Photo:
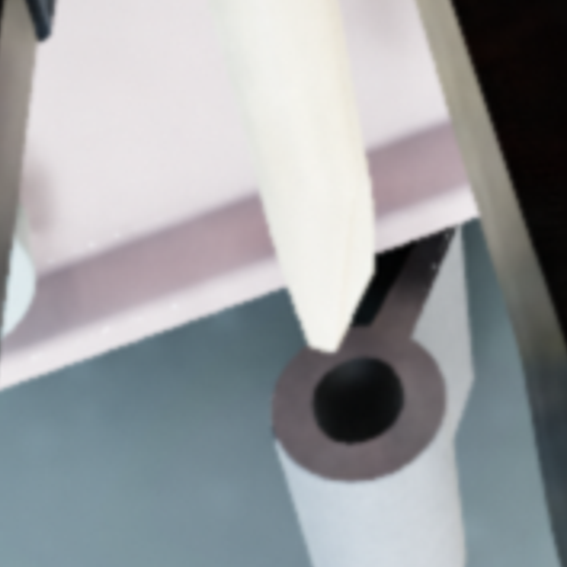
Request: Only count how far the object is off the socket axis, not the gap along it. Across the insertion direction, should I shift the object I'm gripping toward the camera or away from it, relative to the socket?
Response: I should shift it away from the camera.
